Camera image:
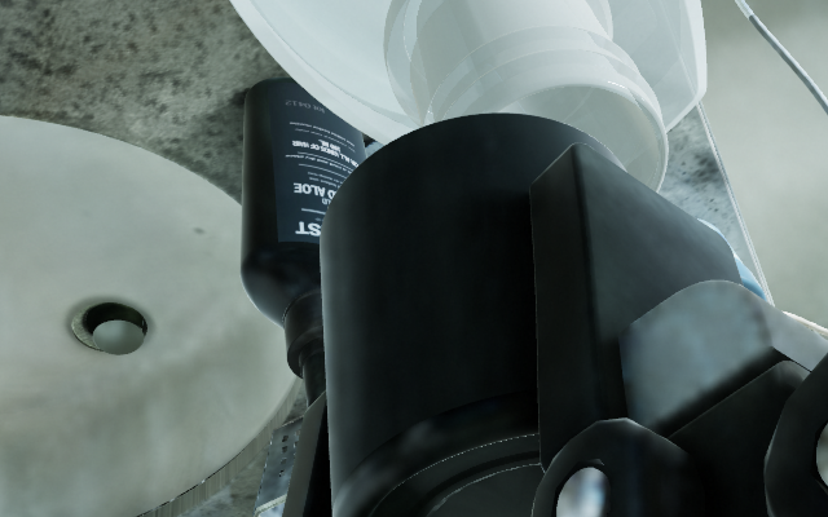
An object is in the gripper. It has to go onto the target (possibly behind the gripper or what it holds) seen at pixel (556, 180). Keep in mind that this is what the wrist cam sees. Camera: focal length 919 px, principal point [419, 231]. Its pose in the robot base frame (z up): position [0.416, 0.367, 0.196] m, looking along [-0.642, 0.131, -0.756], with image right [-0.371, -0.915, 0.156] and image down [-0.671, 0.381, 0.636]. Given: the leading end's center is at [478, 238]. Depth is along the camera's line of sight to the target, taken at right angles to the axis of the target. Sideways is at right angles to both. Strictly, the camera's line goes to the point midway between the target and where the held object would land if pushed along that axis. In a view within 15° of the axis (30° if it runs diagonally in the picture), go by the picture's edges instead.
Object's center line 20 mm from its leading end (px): [503, 362]
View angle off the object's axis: 47 degrees
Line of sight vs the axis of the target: 41 degrees
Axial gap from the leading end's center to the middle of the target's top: 15.6 mm
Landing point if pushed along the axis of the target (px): [456, 167]
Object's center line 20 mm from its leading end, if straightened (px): [514, 351]
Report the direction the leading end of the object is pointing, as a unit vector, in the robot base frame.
[0.06, -0.09, -0.99]
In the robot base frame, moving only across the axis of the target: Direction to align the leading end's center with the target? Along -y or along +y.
-y
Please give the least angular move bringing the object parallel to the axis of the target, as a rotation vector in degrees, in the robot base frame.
[5, 4, 0]
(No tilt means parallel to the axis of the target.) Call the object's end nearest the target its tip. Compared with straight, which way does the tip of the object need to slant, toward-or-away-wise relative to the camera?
Away from the camera
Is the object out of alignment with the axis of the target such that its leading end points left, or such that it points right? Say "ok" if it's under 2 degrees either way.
Right
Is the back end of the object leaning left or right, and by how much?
Left, 5°
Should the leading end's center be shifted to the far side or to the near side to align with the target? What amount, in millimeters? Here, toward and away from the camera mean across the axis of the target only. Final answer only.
Far side, 9.0 mm
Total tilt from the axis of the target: 6 degrees
